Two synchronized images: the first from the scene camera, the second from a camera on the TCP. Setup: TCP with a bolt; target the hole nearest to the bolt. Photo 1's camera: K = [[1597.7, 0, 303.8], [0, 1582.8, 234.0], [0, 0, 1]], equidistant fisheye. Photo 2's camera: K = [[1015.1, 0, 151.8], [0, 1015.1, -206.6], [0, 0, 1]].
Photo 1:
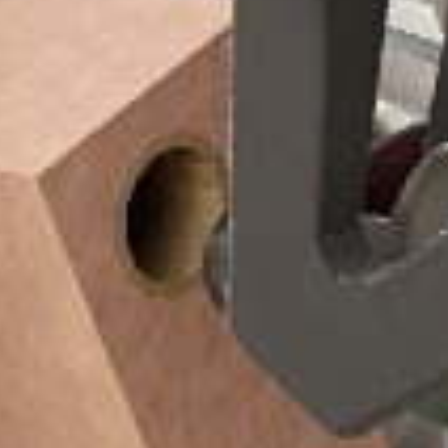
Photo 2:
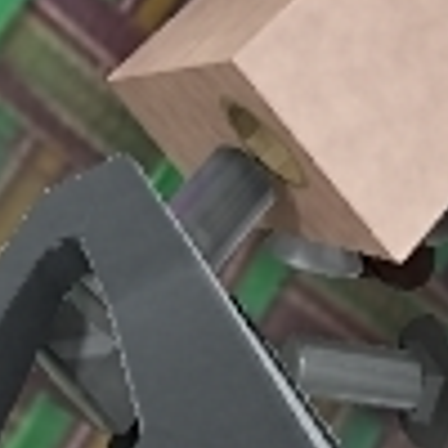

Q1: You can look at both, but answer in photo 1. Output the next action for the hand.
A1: Swing the bolt's rear end 5 degrees down in the image, pivoting on its leading end. Move the bolt 3.1 mm up in the image and 7.0 mm towards the camera. Then guide it straight in.
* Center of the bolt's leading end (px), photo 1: [229, 260]
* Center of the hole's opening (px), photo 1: [176, 215]
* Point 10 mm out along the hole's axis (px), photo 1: [258, 232]
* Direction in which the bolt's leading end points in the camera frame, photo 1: [-0.78, -0.06, 0.63]
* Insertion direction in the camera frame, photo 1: [-0.78, -0.15, 0.61]
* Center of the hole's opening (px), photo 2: [262, 142]
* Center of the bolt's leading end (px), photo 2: [250, 166]
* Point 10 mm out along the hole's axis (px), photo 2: [209, 196]
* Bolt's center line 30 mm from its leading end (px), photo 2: [100, 345]
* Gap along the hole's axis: 1.5 mm
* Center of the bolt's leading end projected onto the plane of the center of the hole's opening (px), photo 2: [257, 159]
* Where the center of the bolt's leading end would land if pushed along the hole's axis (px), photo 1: [217, 257]
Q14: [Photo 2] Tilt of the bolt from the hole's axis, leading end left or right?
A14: Left
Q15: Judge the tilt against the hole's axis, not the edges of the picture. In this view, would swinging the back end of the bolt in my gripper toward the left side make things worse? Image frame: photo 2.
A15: No
